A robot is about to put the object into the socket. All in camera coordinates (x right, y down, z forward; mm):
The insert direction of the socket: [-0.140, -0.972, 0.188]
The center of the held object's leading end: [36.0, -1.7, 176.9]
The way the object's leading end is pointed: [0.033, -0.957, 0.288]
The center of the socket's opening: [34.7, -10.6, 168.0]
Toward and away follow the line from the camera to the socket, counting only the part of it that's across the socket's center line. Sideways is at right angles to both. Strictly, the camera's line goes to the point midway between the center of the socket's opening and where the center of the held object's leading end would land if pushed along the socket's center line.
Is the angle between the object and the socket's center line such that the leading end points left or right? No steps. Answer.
Right
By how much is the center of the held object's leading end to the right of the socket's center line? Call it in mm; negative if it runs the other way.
-2
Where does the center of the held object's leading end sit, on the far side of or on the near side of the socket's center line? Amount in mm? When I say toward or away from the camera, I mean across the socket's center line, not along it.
10 mm to the far side
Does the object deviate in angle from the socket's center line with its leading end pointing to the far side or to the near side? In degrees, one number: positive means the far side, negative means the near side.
+8
